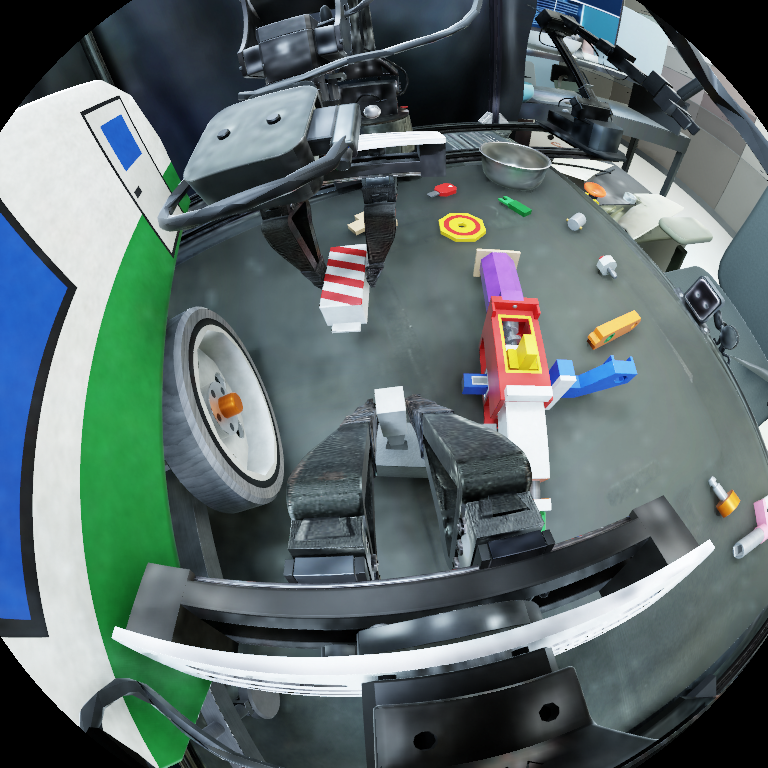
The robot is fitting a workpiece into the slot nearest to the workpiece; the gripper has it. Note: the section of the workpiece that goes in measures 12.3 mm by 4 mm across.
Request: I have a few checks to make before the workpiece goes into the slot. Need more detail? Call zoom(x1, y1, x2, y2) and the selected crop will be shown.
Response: zoom(350, 390, 450, 490)
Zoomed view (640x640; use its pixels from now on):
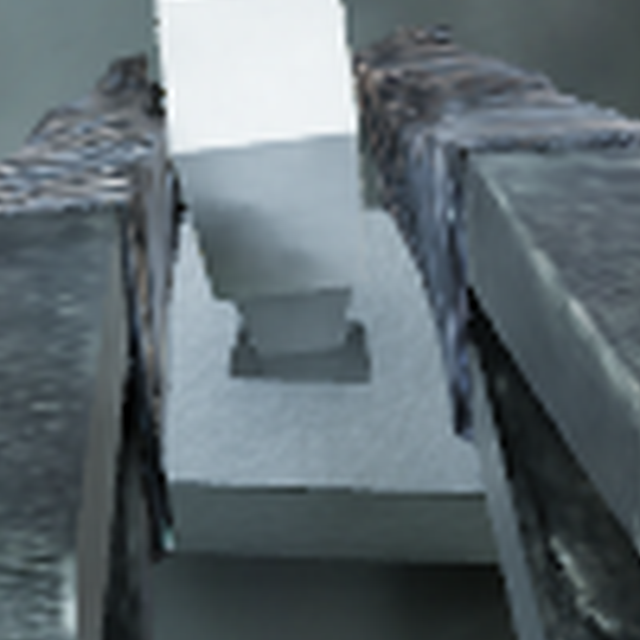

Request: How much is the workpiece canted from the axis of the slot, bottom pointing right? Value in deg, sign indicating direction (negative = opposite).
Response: -1.4

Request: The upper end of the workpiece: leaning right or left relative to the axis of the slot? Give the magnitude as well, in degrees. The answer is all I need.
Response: 1.4° right

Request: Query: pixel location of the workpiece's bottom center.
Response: [299, 333]

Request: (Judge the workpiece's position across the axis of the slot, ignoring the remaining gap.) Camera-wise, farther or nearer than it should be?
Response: Nearer

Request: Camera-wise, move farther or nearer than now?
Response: Farther

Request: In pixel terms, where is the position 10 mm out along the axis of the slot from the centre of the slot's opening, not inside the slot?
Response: [293, 324]

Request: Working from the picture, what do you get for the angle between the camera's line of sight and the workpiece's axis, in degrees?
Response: 16.5

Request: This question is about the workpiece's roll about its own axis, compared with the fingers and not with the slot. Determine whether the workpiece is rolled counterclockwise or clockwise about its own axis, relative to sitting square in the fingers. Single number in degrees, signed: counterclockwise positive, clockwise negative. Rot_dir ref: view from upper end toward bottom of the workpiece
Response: +0.2

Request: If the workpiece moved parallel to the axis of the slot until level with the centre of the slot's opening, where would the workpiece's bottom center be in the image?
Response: [308, 366]

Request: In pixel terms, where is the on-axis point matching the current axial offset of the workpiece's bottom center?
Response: [291, 316]

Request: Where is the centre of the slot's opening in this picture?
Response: [300, 351]

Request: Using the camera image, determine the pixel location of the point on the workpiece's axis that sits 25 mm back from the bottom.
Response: [286, 252]

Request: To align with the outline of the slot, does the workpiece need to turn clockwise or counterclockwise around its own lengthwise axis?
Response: Clockwise

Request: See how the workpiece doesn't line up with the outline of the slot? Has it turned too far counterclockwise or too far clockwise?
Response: counterclockwise

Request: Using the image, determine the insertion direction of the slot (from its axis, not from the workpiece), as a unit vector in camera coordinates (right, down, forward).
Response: [0.11, 0.44, 0.89]

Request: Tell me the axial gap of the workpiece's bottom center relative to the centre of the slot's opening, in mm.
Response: 12.9
